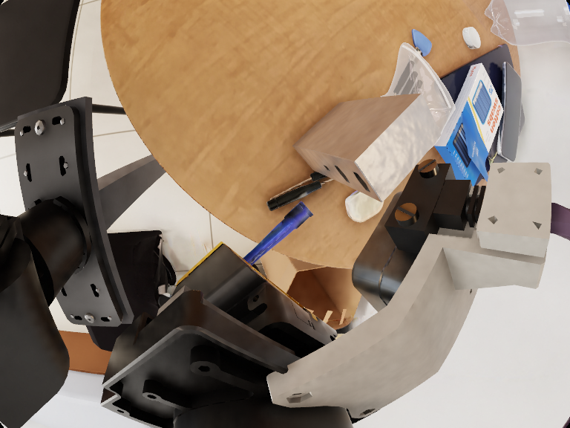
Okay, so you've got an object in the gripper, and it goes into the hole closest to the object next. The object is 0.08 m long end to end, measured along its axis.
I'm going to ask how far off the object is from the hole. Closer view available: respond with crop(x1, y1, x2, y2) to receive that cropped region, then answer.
crop(240, 140, 370, 270)
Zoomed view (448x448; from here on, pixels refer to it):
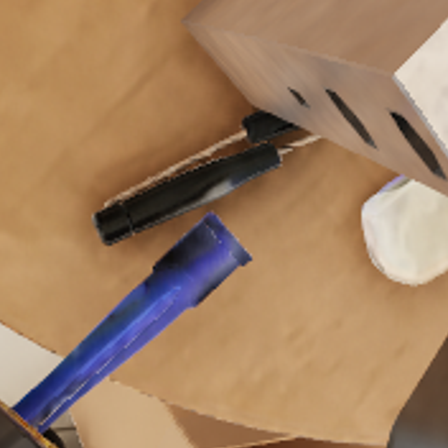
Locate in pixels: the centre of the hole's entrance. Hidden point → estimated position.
(352, 118)
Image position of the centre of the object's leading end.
(232, 234)
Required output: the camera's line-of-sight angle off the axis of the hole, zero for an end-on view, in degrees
76°
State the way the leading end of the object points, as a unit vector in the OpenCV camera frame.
[0.74, -0.68, -0.03]
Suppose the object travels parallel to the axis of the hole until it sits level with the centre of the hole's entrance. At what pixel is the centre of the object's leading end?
(343, 124)
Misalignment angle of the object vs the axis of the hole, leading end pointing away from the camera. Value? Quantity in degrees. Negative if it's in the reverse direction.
1
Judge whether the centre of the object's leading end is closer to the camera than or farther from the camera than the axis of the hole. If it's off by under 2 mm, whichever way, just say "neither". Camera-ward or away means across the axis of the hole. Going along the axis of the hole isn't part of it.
Farther
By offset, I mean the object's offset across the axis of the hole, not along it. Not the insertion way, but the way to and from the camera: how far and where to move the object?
7 mm closer to the camera
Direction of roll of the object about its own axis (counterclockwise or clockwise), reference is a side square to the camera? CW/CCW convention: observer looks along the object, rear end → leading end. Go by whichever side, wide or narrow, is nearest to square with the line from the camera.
Clockwise
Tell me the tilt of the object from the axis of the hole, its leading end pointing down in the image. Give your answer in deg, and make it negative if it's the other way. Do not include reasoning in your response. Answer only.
2
